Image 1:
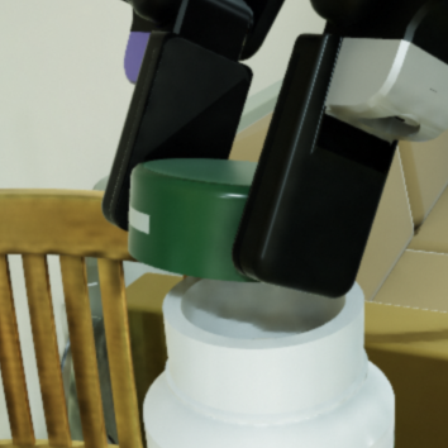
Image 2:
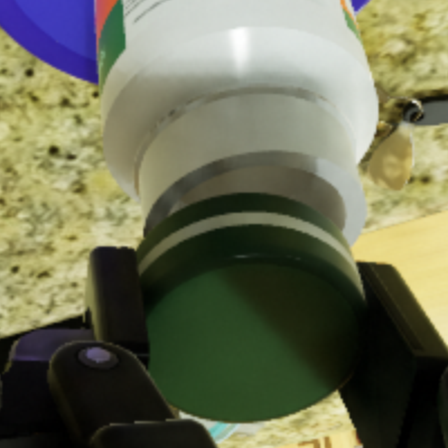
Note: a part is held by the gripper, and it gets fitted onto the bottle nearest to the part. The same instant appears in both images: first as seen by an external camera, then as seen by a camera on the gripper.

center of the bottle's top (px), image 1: [262, 298]
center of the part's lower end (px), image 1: [233, 254]
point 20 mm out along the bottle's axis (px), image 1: [257, 197]
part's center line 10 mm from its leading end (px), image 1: [237, 200]
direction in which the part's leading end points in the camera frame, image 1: [-0.08, 0.96, 0.28]
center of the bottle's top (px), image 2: [253, 228]
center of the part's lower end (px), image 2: [238, 285]
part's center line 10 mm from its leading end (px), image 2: [244, 325]
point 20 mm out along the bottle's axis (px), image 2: [269, 324]
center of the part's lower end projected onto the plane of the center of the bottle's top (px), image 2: [232, 242]
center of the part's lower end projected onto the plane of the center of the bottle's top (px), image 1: [236, 299]

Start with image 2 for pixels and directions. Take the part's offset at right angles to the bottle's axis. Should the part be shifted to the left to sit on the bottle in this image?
No

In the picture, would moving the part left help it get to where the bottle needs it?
No

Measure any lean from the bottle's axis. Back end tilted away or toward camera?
toward

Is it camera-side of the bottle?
No.

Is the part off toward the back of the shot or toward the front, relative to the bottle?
Toward the back

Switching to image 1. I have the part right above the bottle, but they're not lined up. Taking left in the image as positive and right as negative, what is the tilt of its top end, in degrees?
-8°

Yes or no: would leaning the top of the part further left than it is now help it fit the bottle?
yes

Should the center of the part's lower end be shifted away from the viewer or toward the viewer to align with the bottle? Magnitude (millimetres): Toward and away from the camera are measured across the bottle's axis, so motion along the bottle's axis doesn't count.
0.1 mm toward
